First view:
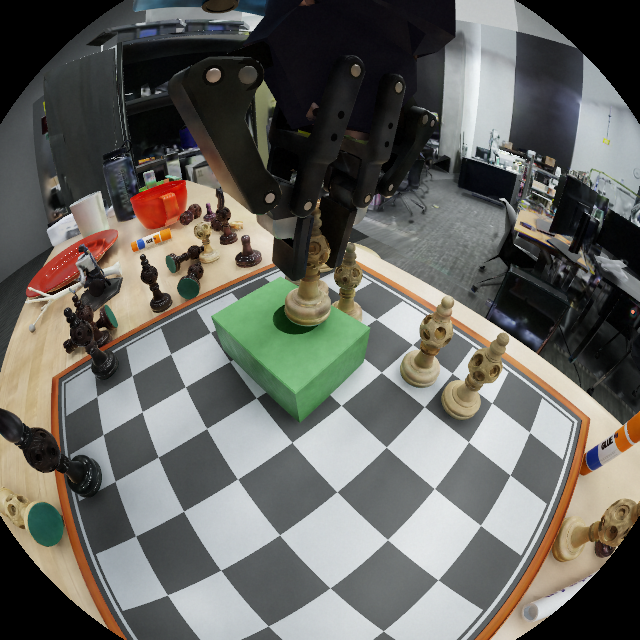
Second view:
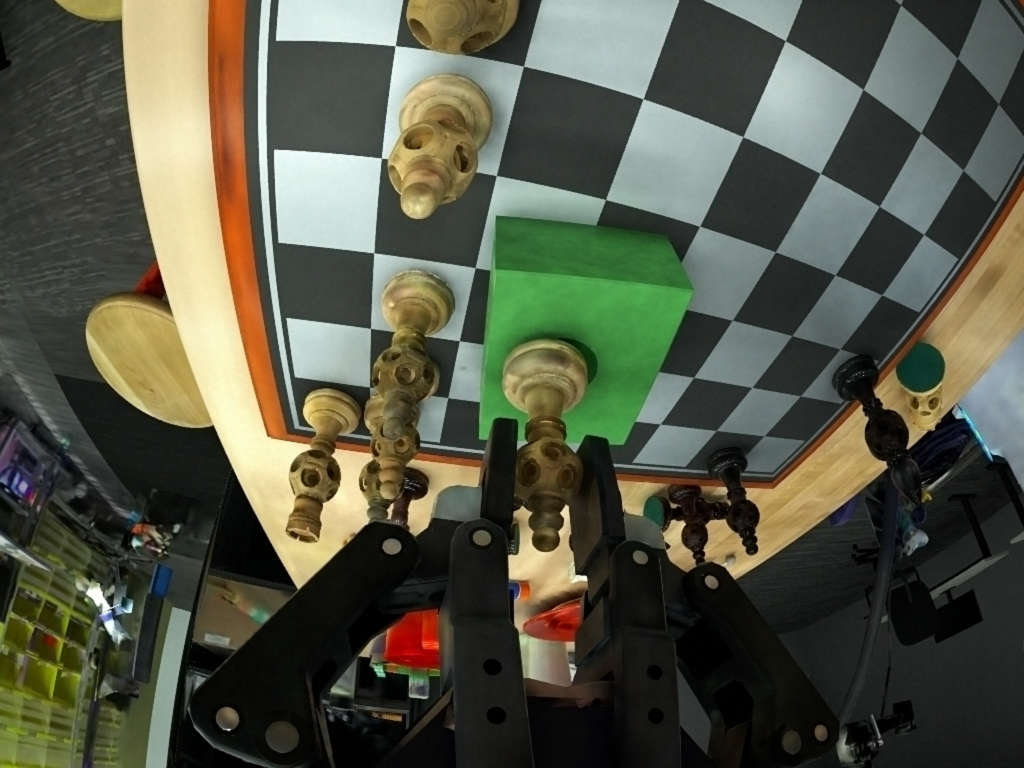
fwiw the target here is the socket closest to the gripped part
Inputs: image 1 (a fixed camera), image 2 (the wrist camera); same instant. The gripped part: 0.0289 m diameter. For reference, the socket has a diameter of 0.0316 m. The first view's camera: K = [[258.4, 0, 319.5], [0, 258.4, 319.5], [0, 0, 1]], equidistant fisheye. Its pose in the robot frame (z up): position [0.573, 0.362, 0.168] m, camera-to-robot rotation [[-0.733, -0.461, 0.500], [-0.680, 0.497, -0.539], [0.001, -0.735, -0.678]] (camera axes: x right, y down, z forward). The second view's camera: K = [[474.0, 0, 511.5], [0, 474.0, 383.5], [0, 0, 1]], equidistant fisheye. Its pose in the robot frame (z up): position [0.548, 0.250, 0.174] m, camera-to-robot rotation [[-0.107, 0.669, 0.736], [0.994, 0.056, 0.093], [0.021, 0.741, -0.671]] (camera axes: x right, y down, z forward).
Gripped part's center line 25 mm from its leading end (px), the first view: (308, 278)
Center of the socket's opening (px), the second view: (554, 370)
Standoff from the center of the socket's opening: 5 mm
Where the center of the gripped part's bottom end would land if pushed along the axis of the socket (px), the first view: (307, 317)
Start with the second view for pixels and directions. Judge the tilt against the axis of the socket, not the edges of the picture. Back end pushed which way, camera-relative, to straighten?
Away from the camera.
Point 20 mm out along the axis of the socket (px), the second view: (559, 413)
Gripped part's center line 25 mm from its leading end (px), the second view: (546, 424)
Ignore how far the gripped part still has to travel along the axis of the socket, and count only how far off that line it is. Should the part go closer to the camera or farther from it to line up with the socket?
Farther
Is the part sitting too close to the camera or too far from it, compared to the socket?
Too close
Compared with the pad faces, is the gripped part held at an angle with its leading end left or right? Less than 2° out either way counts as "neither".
neither
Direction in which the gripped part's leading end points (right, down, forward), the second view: [0.03, -0.71, 0.70]
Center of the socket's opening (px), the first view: (296, 316)
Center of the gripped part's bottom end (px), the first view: (307, 311)
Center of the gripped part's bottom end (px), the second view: (545, 368)
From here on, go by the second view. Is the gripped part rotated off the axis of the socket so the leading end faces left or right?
Right
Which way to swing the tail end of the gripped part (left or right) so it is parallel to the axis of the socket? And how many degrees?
3° right
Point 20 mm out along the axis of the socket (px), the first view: (294, 292)
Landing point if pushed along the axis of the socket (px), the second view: (544, 358)
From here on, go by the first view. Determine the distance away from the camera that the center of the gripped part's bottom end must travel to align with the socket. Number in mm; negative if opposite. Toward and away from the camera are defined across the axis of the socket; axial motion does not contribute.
1
